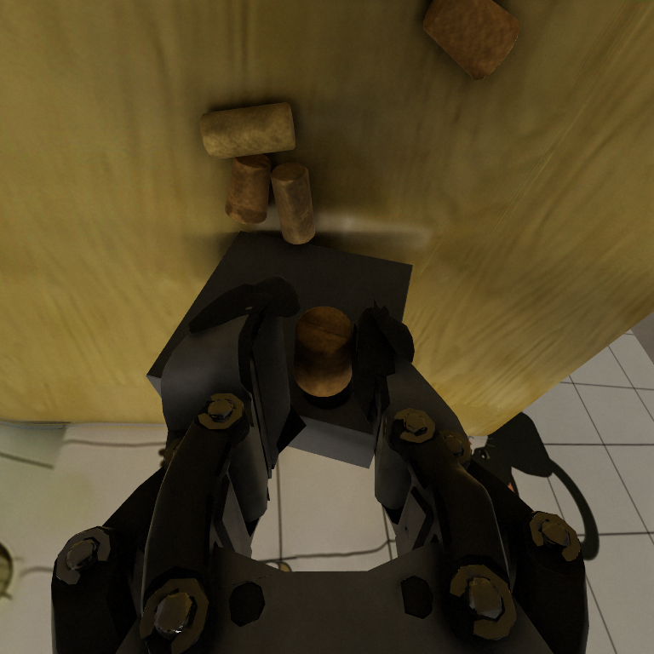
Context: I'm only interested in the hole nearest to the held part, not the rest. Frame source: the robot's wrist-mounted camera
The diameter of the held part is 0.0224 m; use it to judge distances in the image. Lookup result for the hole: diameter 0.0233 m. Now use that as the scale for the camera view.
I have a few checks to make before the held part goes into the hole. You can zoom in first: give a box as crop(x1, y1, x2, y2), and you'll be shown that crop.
crop(210, 270, 420, 480)
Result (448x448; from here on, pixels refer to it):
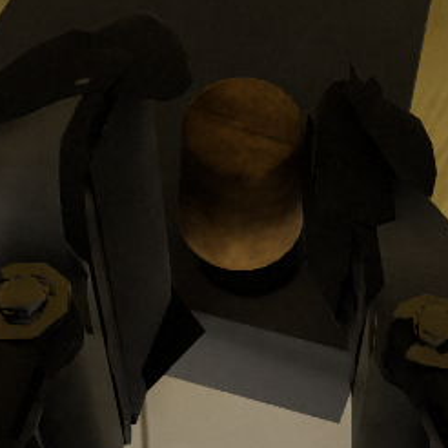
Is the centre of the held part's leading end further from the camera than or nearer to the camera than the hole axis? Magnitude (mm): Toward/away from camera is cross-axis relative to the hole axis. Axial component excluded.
Nearer, 5.9 mm
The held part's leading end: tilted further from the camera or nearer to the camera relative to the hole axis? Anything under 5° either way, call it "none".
Further
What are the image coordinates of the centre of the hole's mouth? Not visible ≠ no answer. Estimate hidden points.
x=249, y=244
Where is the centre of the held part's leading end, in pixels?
x=240, y=212
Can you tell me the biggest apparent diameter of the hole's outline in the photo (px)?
115 px
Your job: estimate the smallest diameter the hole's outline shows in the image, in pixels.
101 px
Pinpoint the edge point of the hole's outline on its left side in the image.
x=192, y=241
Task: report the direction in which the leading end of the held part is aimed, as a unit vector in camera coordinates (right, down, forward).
[-0.02, 0.52, 0.85]
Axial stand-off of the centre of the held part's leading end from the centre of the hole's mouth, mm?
22.0 mm
